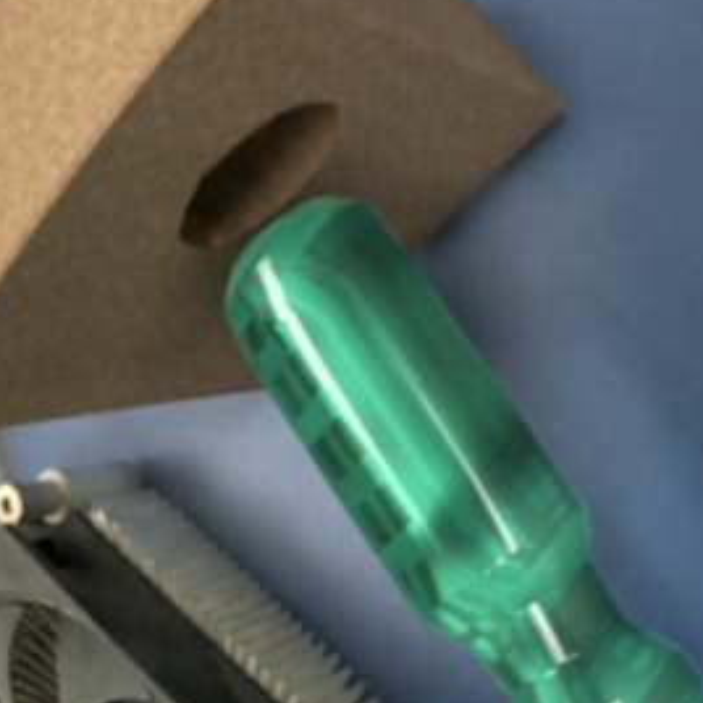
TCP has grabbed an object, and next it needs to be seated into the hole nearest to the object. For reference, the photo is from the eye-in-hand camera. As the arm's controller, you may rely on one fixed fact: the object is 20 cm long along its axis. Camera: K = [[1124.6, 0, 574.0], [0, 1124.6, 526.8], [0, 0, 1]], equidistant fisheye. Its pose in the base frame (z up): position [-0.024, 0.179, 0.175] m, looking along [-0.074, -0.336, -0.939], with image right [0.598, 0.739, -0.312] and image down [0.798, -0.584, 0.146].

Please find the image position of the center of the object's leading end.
(280, 240)

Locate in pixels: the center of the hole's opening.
(260, 175)

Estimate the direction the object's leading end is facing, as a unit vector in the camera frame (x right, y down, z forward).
[-0.58, -0.81, 0.01]

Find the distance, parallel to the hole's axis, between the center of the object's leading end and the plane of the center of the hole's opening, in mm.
4.7 mm

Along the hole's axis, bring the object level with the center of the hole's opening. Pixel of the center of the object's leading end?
(262, 214)

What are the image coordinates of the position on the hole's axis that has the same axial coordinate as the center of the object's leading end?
(279, 202)

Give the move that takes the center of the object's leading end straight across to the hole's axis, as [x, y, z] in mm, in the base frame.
[0.0, 5.9, 7.4]

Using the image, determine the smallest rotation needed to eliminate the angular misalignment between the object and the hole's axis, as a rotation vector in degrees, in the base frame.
[0, -3, 2]

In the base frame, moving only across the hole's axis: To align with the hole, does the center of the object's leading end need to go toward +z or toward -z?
+z

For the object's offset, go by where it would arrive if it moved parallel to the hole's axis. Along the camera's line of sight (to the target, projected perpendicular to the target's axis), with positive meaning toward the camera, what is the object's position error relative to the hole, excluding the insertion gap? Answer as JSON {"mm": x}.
{"mm": -9.1}

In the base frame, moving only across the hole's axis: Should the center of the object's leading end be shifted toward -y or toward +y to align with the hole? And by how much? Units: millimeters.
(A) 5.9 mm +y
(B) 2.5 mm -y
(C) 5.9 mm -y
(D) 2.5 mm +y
A

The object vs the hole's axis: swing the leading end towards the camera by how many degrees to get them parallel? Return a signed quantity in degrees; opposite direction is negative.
-4

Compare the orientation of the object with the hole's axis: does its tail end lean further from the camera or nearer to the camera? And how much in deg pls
Further, 4°

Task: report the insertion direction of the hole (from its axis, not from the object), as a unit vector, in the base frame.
[-1.00, 0.00, 0.00]
